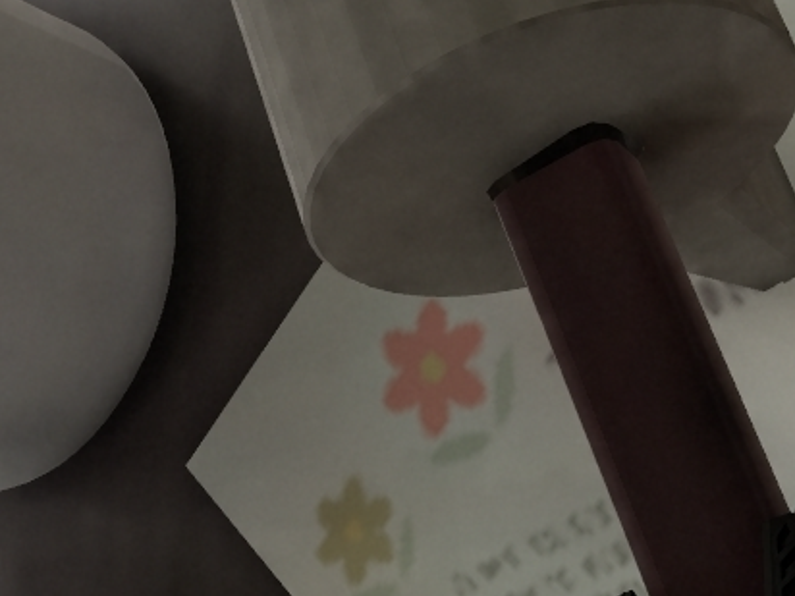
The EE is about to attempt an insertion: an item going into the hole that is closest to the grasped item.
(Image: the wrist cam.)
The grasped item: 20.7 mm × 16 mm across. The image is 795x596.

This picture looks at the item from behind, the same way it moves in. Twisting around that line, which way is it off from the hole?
Clockwise.
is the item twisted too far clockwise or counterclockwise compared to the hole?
clockwise
